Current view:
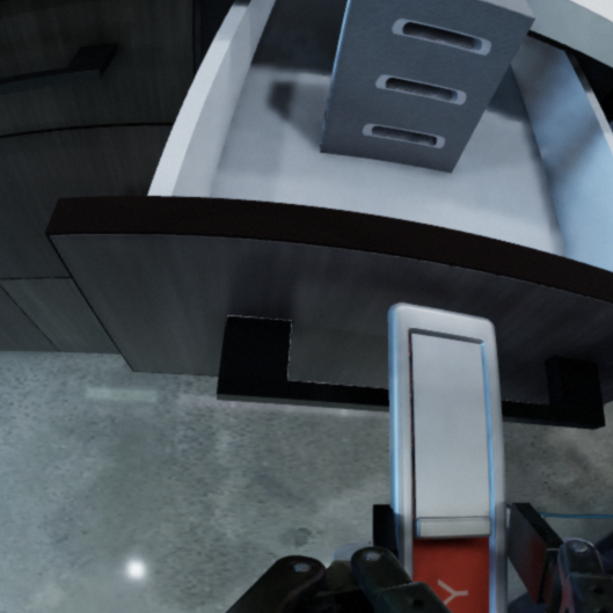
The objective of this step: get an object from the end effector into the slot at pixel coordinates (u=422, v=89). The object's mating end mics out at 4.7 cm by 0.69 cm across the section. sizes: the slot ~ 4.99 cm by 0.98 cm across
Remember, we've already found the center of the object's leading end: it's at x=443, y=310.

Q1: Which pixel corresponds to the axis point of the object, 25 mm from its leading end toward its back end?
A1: x=446, y=368
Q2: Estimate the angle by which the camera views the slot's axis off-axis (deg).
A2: 35
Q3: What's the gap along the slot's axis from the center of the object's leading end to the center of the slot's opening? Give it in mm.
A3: 187.3 mm
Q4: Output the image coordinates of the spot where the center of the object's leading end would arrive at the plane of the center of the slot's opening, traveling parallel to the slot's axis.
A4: x=419, y=61
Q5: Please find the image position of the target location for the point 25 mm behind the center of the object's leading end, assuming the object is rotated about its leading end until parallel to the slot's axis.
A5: x=446, y=368
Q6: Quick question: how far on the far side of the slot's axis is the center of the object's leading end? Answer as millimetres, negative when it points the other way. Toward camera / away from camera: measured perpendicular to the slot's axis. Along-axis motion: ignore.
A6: -23.9
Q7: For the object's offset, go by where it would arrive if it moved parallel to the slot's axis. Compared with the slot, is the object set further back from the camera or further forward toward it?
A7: Further forward
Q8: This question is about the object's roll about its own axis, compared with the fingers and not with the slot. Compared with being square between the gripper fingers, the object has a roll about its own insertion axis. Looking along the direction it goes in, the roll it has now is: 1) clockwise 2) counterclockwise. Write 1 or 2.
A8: 1
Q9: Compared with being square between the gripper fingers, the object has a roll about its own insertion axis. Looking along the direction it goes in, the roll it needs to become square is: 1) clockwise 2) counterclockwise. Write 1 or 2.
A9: 2
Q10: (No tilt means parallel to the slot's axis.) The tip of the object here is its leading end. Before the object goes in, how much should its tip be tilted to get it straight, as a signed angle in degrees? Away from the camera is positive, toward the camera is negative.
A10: +2°
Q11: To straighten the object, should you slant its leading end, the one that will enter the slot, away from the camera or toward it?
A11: away
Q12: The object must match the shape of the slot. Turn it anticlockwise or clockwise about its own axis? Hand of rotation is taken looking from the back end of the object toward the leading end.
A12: Anticlockwise
